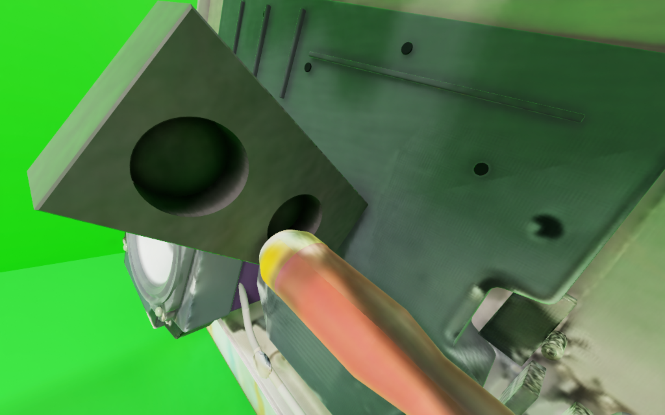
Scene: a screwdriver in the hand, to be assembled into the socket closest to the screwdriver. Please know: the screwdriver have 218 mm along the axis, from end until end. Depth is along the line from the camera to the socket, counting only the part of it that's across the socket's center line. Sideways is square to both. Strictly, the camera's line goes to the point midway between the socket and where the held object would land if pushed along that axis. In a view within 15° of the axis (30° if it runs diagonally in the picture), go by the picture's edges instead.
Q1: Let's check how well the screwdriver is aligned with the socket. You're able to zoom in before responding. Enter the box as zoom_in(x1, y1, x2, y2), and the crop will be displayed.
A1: zoom_in(190, 5, 600, 415)
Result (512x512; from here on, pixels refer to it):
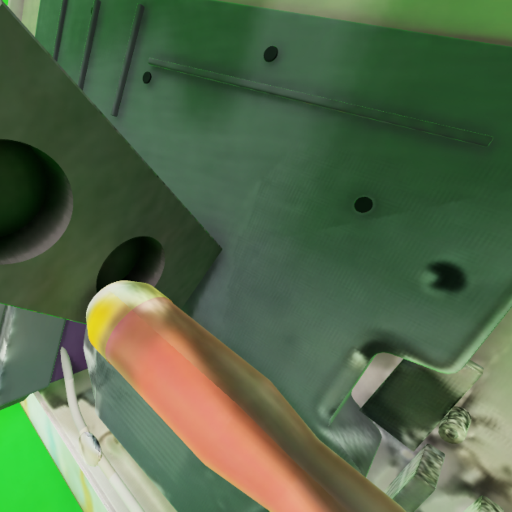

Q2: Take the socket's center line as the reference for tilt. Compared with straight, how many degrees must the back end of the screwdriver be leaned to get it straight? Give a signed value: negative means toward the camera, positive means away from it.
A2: -2.1°

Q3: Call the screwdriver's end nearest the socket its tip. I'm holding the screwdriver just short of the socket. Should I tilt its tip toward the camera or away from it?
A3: Away from the camera.
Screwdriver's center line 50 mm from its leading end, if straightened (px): (220,403)
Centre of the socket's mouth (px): (133,273)

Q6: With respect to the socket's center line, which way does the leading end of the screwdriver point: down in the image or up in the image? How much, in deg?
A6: Up, 1.4 degrees
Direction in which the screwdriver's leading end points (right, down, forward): [-0.70, -0.50, 0.52]
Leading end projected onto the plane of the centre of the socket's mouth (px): (108,300)
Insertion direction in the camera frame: [-0.70, -0.46, 0.54]
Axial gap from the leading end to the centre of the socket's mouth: 2.2 mm

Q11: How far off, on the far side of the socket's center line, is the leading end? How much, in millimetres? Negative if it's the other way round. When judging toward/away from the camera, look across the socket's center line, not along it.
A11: -0.8
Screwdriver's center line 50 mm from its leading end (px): (218,407)
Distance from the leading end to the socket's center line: 13.2 mm
